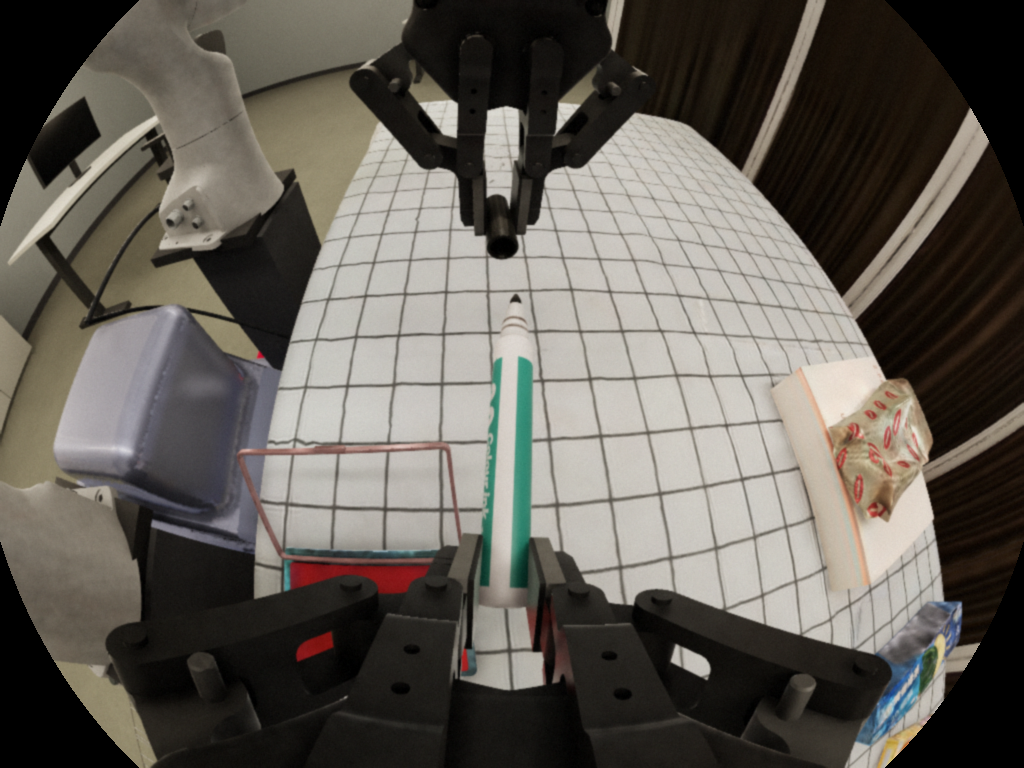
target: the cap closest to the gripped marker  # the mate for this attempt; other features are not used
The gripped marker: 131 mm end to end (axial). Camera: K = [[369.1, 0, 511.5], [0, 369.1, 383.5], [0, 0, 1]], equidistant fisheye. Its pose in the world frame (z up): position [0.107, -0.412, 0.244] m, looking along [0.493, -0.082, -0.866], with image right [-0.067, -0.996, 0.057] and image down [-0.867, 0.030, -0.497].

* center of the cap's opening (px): x=502, y=248
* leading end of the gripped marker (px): x=516, y=294
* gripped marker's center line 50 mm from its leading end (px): x=512, y=386
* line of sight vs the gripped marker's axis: 45°
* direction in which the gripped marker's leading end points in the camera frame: [0.04, -0.86, 0.51]
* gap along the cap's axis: 26 mm
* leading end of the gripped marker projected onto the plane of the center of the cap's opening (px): x=510, y=259
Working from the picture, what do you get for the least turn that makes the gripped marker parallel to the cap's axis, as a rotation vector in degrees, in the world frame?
[0, 0, 8]
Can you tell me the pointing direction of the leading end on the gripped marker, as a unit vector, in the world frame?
[0.99, -0.10, -0.01]
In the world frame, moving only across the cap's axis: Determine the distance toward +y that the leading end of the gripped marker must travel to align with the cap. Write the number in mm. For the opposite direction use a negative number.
4
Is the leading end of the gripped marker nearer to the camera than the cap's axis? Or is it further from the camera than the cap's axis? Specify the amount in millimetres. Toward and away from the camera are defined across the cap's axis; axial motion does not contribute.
further, 8 mm
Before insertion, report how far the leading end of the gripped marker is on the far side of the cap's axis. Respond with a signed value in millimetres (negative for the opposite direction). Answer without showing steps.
8
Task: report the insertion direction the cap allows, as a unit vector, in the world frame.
[1.00, 0.04, -0.01]
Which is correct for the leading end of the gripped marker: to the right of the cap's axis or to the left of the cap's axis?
right
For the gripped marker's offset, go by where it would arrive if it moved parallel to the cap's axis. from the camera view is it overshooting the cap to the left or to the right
to the right
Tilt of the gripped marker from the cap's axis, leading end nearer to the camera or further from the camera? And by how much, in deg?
further, 1°
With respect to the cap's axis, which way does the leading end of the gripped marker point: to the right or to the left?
right
